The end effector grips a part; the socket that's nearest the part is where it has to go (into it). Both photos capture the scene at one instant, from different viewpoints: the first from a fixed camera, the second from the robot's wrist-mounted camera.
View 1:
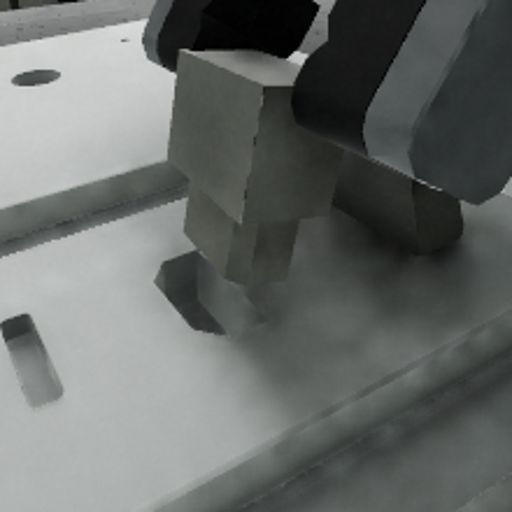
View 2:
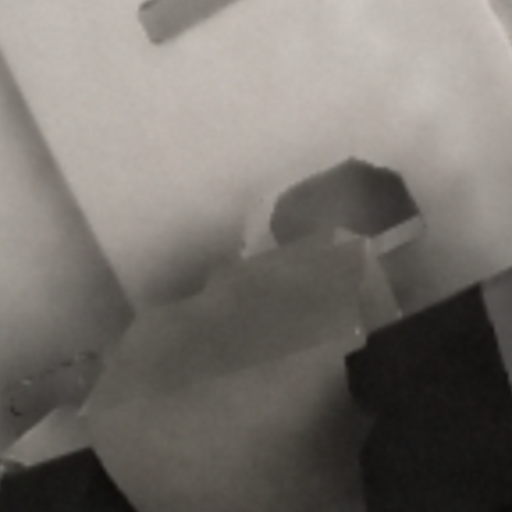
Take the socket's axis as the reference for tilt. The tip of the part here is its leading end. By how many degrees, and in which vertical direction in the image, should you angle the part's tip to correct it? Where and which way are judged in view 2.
8° down
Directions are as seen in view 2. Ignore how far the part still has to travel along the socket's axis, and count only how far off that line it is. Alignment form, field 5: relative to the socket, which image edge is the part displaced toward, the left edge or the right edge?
Left edge
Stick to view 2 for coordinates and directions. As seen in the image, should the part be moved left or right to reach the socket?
Right
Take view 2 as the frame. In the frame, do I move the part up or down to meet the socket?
up
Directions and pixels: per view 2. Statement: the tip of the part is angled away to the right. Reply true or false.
false
